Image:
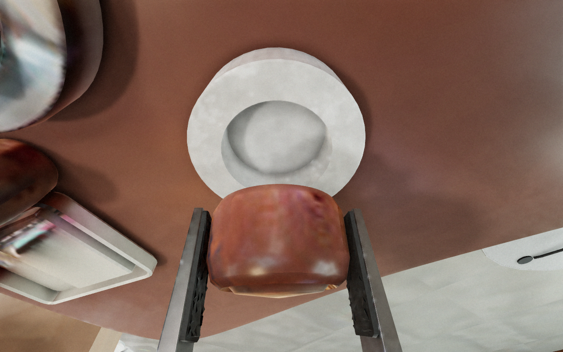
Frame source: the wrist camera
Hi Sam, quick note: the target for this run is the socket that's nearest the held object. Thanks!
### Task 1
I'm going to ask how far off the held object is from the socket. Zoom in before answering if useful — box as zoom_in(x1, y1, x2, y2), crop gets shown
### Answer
zoom_in(110, 42, 420, 352)
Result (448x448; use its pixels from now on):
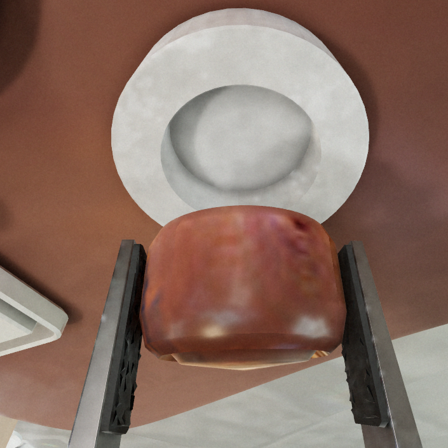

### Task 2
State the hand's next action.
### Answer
Swing the held object's tail end 22.1° toward the viewer, pivoting on its leading end. Shift the held object 9.7 mm toward the viewer. Then push it straight in.

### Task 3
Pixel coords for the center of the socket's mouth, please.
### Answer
(241, 163)

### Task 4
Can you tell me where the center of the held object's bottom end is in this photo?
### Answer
(242, 243)

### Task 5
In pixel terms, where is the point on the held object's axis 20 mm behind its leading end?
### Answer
(243, 297)

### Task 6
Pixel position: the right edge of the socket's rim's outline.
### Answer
(320, 161)

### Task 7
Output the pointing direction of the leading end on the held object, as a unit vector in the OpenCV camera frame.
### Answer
[-0.02, -0.87, 0.50]

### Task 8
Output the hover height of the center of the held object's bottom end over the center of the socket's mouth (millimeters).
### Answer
40.9

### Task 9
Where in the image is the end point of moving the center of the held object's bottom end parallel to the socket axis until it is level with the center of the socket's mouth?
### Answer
(241, 180)
